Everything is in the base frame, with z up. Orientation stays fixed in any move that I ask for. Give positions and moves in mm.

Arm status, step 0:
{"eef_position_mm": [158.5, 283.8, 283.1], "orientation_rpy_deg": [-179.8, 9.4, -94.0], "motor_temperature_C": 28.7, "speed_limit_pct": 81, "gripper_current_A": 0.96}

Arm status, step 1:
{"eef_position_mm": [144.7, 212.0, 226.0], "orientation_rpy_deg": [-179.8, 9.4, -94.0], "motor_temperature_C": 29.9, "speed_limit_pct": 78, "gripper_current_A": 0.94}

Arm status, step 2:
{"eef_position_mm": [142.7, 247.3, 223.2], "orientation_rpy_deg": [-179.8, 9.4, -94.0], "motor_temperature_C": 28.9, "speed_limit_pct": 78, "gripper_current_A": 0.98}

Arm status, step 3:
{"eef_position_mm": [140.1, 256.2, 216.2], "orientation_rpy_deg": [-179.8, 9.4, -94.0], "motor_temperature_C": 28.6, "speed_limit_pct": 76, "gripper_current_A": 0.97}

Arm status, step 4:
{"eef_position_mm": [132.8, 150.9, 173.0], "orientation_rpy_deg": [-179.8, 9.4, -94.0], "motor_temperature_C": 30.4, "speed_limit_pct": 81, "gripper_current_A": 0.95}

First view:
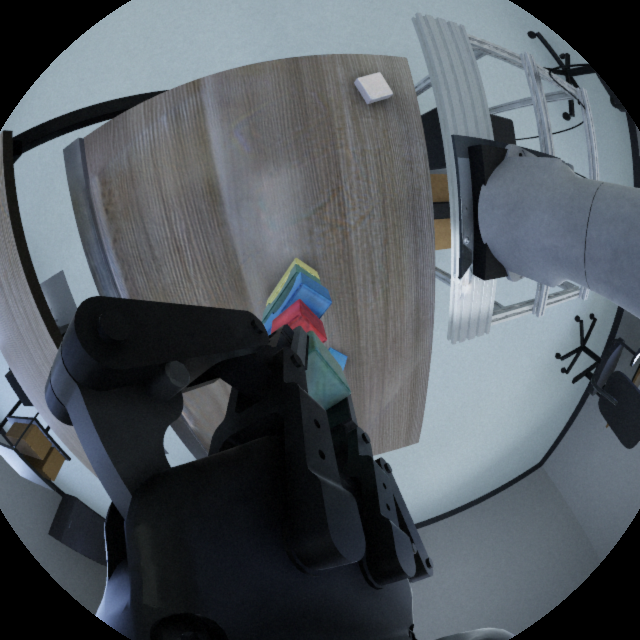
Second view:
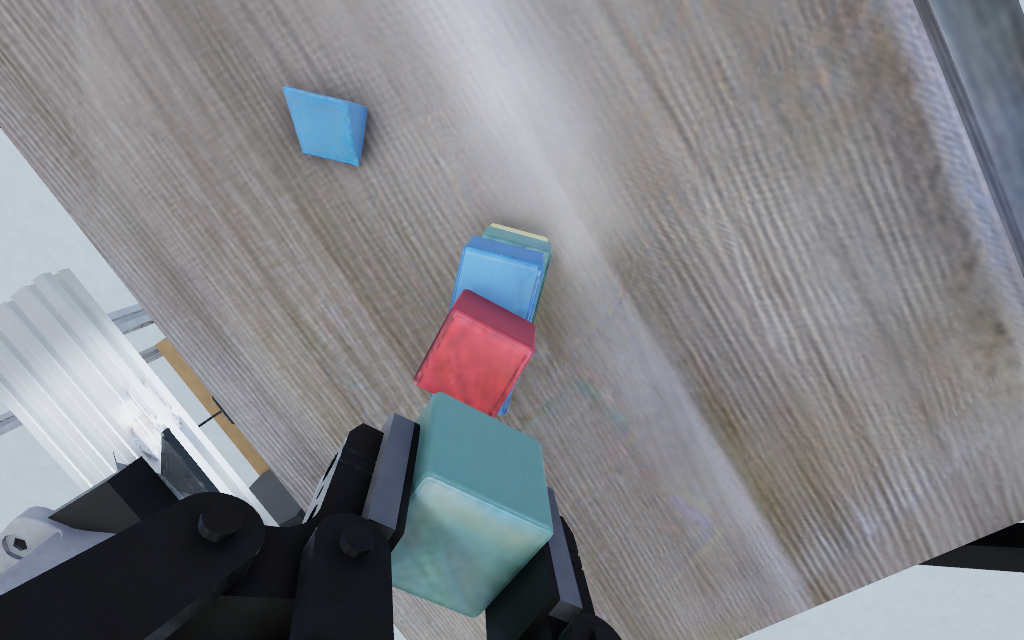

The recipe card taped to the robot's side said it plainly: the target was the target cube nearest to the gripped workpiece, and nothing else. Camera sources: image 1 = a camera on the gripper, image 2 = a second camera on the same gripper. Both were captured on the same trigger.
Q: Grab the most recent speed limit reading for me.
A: 81%
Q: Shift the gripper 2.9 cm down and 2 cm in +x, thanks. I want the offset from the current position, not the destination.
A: [20.0, 0.0, -29.0]
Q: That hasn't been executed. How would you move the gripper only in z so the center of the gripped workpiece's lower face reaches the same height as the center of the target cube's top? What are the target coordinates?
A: [132.8, 150.9, 132.3]
